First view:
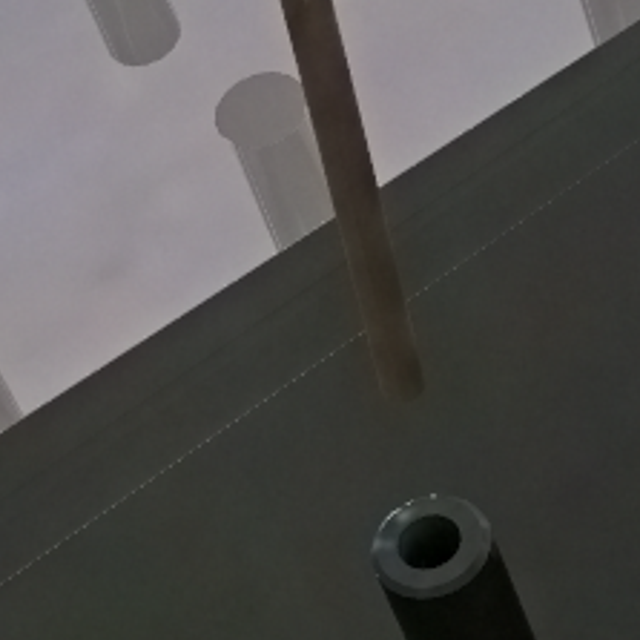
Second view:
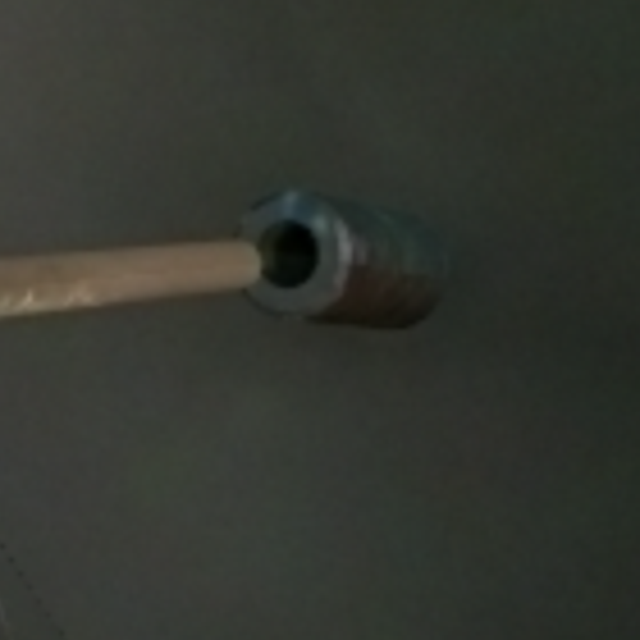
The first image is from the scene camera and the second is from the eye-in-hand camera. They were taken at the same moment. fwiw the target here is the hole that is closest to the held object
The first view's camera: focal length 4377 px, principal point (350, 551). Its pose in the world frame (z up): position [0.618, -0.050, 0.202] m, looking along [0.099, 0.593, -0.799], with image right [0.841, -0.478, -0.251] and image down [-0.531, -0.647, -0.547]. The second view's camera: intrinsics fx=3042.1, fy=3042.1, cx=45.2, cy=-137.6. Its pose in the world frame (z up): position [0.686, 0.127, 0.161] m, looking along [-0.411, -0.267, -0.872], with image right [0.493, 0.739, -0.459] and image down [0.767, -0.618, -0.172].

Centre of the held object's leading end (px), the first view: (403, 387)
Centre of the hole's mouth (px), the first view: (429, 542)
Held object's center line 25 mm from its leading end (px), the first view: (323, 63)
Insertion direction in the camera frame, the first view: [0.25, 0.55, 0.80]
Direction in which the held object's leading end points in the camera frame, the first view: [0.16, 0.56, 0.81]
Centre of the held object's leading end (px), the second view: (240, 264)
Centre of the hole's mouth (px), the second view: (287, 254)
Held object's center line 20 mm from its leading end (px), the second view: (47, 283)
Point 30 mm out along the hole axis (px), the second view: (5, 210)
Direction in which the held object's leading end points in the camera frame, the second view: [0.45, 0.08, 0.89]
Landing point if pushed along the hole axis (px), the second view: (328, 276)
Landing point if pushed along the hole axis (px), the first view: (453, 506)
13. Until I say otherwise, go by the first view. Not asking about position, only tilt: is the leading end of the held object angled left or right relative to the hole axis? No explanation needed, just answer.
Left
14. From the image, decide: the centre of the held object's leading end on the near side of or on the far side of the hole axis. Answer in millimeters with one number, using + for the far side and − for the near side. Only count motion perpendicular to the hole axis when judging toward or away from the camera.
+1.5
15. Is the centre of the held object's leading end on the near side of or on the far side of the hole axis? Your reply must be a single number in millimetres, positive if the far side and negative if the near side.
+1.5
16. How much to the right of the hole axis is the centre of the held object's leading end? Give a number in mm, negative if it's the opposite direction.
+1.9
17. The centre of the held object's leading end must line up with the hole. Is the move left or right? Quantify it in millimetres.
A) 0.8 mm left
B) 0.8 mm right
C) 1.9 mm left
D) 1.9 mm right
C
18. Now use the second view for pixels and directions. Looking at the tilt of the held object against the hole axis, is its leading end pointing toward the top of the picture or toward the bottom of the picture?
Up
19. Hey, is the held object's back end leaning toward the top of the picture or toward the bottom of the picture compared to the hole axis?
Down
